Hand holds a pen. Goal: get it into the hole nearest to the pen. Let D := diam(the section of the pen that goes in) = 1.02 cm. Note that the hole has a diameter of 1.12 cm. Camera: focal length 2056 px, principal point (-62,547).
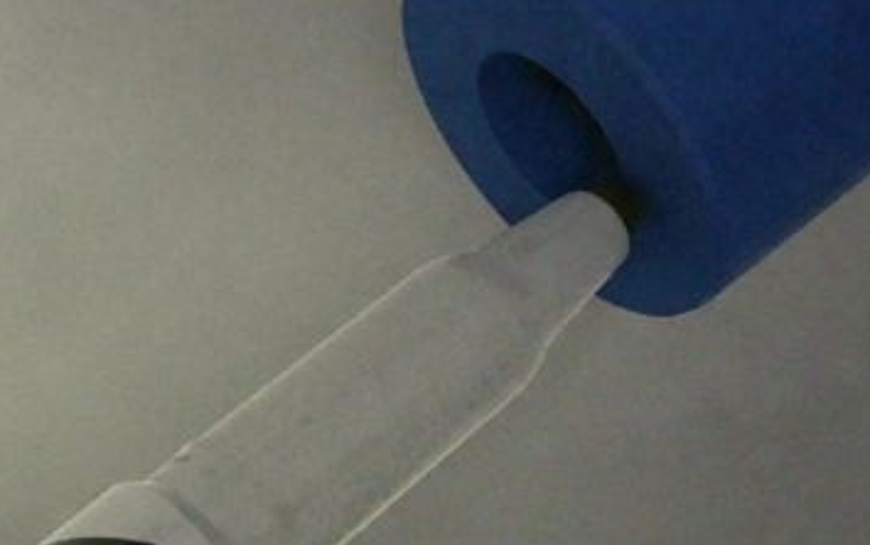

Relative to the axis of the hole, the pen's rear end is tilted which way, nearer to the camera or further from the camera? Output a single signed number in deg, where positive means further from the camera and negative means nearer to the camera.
-8
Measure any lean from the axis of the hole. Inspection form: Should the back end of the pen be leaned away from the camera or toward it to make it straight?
The back end should be leaned 8° away from the camera.
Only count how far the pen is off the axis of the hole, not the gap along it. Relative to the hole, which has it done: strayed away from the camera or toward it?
toward
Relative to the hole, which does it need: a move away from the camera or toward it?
away
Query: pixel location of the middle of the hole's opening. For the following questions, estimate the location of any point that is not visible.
(549,139)
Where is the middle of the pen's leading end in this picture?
(629,199)
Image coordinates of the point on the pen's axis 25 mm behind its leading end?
(282,482)
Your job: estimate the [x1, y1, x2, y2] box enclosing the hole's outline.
[477, 51, 626, 225]
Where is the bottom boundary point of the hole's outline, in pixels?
(615,221)
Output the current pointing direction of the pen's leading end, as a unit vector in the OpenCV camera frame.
[0.76, -0.60, 0.23]
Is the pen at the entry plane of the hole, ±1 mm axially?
yes
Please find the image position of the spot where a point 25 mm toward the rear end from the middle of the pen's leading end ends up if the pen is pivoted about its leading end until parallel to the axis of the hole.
(258,488)
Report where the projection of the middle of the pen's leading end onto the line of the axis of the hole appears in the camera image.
(548,140)
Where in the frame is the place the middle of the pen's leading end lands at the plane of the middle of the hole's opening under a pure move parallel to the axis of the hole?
(630,198)
